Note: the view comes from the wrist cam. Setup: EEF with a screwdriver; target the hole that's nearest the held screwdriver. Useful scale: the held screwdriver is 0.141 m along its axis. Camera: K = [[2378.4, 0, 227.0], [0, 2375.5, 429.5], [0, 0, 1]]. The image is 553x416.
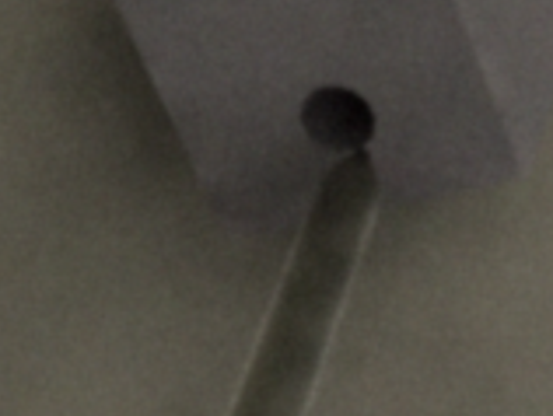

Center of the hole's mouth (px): [337, 119]
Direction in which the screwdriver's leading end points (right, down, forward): [0.23, -0.58, 0.78]
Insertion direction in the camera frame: [0.28, -0.61, 0.74]
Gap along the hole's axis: 0.30 cm
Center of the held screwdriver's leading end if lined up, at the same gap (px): [328, 138]
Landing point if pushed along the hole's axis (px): [371, 135]
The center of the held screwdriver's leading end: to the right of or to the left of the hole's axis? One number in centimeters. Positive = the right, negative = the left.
0.31
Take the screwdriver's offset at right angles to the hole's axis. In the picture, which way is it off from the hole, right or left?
right
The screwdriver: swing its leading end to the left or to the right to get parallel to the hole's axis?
Right
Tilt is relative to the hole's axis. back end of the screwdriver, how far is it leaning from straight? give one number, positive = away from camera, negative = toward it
-4°
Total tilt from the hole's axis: 5 degrees
